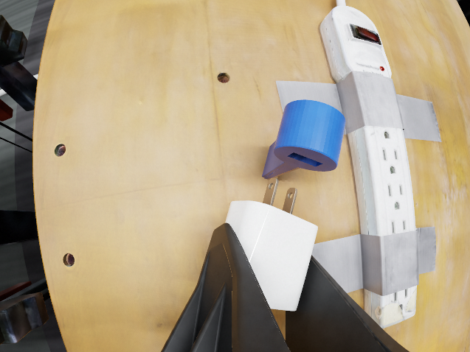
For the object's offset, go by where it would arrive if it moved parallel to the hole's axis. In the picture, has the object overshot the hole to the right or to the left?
It has overshot to the left.
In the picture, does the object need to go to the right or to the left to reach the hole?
It needs to go to the right.
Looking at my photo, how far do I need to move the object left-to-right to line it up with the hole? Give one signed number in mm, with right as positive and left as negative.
+7.2 mm
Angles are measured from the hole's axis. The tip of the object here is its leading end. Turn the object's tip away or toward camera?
toward
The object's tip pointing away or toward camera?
away
